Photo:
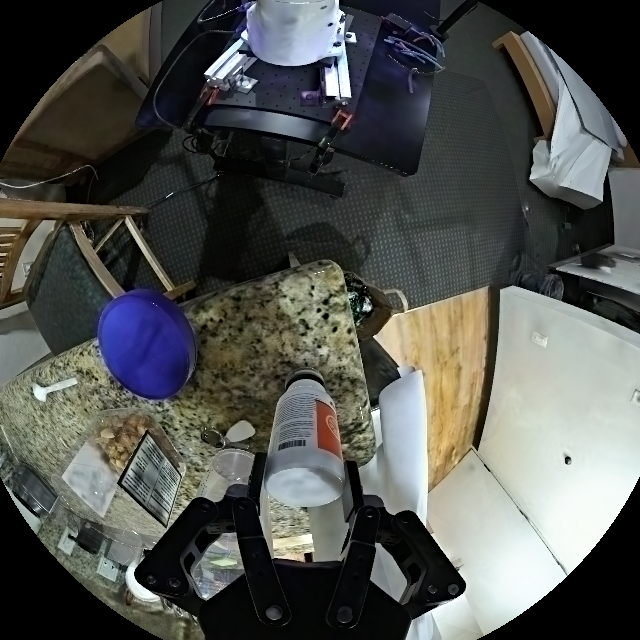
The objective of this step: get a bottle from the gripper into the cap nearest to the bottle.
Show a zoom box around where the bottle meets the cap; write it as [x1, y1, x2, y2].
[220, 340, 410, 530]
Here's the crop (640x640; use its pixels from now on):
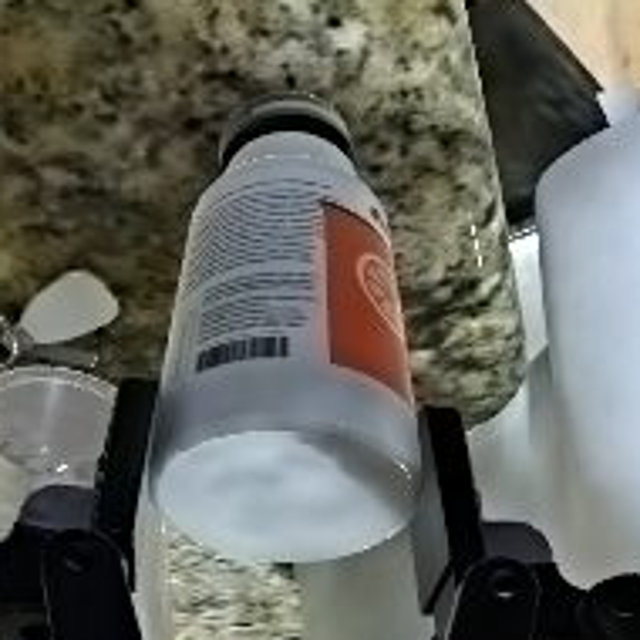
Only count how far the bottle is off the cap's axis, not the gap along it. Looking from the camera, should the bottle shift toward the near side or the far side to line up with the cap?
Far side
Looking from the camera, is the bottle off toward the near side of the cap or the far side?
Near side
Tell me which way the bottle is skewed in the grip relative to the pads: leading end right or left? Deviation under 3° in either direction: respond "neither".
neither
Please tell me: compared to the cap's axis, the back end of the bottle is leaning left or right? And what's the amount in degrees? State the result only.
left, 6°
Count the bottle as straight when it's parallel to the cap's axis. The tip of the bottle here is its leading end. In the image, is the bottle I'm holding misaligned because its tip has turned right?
Yes
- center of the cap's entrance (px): (288, 171)
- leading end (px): (290, 187)
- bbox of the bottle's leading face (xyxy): [224, 131, 357, 239]
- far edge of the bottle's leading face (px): (298, 238)
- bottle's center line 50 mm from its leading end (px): (288, 311)
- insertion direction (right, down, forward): [-0.14, -0.31, 0.94]
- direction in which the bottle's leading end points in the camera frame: [-0.03, -0.30, 0.95]
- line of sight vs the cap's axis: 35°
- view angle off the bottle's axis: 35°
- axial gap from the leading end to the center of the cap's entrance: 12.7 mm
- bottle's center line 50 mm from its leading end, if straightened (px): (310, 312)
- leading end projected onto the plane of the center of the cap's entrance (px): (286, 162)
